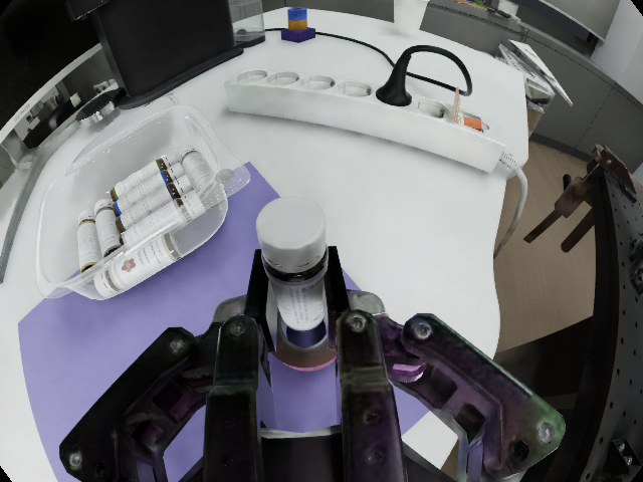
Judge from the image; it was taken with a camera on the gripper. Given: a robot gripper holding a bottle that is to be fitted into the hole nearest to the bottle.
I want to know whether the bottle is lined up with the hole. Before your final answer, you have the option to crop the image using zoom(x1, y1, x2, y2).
zoom(240, 190, 420, 370)
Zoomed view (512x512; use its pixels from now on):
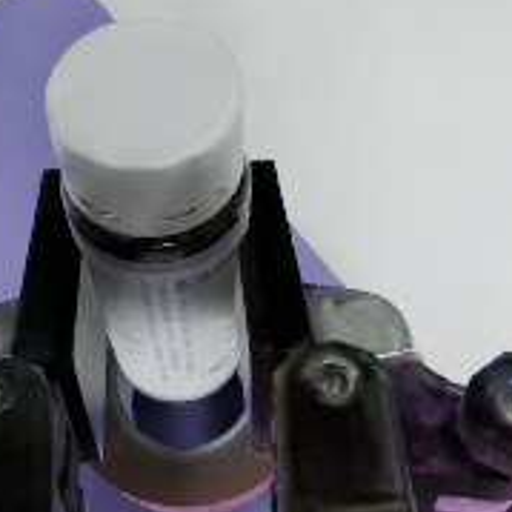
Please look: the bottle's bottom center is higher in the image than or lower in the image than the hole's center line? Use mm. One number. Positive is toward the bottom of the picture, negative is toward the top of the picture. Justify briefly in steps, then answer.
Bottom at [179, 348], hole at [185, 381]
Gap along the axis ≈ 9.0 mm
Pushed straight in, it lands at [182, 360]
Its miss has a component of 20.7 px toward the top of the picture
Scale that way ≈ 4.8 px/mm
Offset = 20.7 / 4.8 = 4.3 mm
Answer: -4.3
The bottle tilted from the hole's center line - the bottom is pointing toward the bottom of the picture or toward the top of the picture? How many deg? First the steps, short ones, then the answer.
Bottom at [179, 348]
50 mm back along its center line: [160, 215]
If it were straight, that would be at [159, 244]
The difference has a component of 29.1 px toward the top of the picture
At about 6.93 px/mm, that's 29.1 / 6.93 = 4.2 mm
Its back end leans asin(4.2 / 50) = 5° that way, so its bottom points toward the bottom of the picture
Answer: Down, 5°
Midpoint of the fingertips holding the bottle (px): [164, 217]
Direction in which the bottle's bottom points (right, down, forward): [-0.01, 0.58, 0.81]
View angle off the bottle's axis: 21°
